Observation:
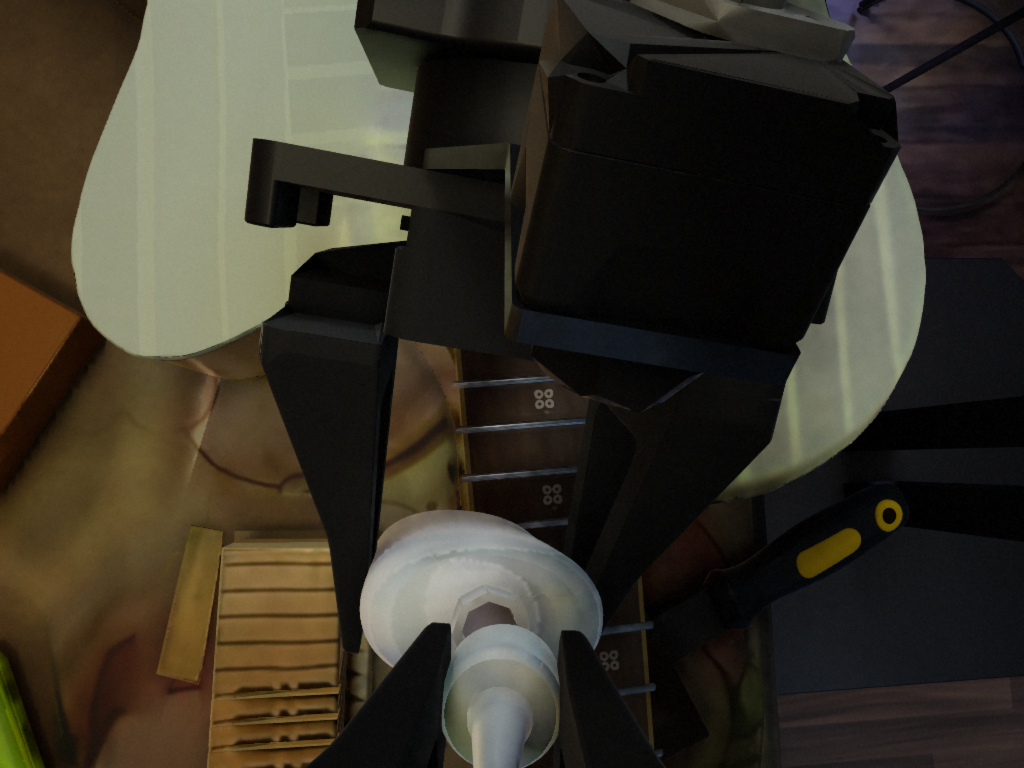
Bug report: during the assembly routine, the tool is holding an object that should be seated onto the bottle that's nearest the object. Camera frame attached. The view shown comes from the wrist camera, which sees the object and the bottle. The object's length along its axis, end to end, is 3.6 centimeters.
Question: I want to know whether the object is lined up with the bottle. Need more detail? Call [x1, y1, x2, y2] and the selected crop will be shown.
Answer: [350, 448, 670, 768]
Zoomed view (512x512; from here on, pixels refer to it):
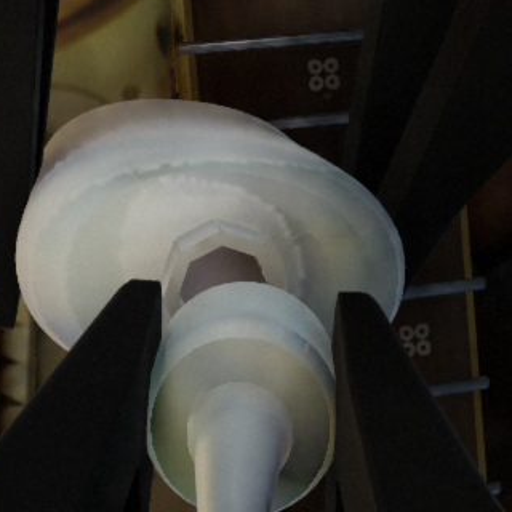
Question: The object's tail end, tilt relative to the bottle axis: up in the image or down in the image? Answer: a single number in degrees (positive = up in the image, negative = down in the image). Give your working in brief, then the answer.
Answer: Leading end at (244, 373)
20 mm back along its center line: (236, 475)
If it were straight, that would be at (277, 450)
The difference has a component of 24.5 px down in the image
At about 14.21 px/mm, that's 24.5 / 14.21 = 1.7 mm
Its tail end leans asin(1.7 / 20) = 5° that way, so its leading end points up in the image
Answer: -5
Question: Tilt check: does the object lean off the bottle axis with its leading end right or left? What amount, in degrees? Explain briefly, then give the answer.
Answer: Leading end at (244, 373)
20 mm back along its center line: (236, 475)
If it were straight, that would be at (277, 450)
The difference has a component of 40.5 px left
At about 13.55 px/mm, that's 40.5 / 13.55 = 3.0 mm
Its tail end leans asin(3.0 / 20) = 9° that way, so its leading end points right
Answer: Right, 9 degrees
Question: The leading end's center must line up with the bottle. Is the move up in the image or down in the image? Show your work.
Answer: Leading end at (244, 373), bottle at (225, 293)
Gap along the axis ≈ 13.7 mm
Pushed straight on, it lands at (228, 334)
Its miss has a component of 41.5 px down in the image
Scale that way ≈ 10.21 px/mm
Offset = 41.5 / 10.21 = 4.1 mm
Answer: Up
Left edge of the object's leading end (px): (153, 371)
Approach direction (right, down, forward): [-0.13, 0.10, 0.99]
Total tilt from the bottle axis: 10 degrees
